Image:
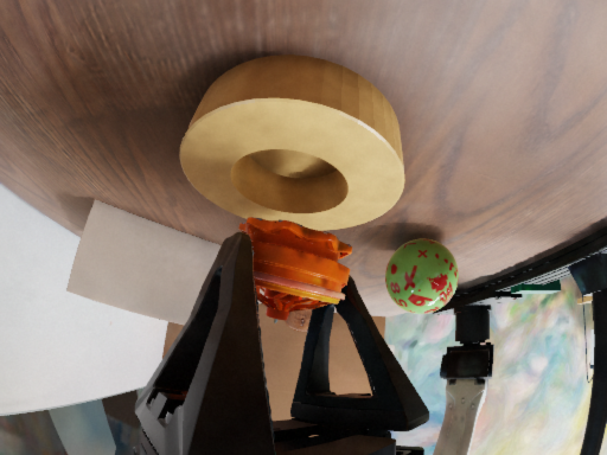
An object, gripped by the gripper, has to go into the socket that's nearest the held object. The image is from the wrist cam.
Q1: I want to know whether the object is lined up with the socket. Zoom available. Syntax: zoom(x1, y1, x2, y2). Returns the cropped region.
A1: zoom(140, 100, 410, 370)
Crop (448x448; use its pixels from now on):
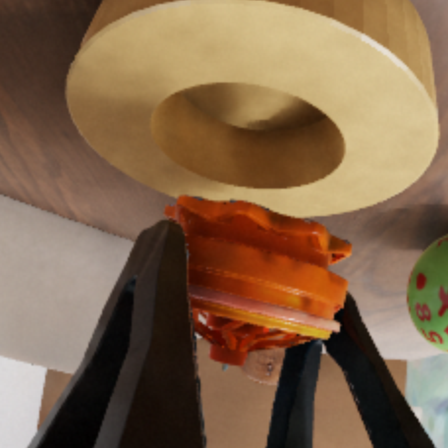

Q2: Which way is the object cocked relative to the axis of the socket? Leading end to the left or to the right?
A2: right

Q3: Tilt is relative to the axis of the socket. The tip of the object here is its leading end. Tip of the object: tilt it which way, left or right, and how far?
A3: 5.4° to the left

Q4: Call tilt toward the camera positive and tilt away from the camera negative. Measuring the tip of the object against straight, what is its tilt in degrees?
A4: +8.6°

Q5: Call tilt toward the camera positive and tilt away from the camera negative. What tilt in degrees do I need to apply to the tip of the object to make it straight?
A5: -8.6°

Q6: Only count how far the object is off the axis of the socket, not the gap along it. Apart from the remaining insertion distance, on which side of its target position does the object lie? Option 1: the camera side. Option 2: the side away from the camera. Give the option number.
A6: 2

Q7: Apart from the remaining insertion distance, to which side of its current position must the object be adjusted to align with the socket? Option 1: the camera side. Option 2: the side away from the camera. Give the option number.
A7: 1
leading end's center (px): [258, 228]
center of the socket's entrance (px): [246, 145]
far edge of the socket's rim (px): [241, 187]
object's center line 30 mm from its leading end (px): [231, 340]
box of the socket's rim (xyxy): [150, 83, 345, 189]
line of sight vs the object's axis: 78.1°
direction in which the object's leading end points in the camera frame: [0.22, -0.94, 0.25]
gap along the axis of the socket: 21.9 mm
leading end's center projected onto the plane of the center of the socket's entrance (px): [268, 155]
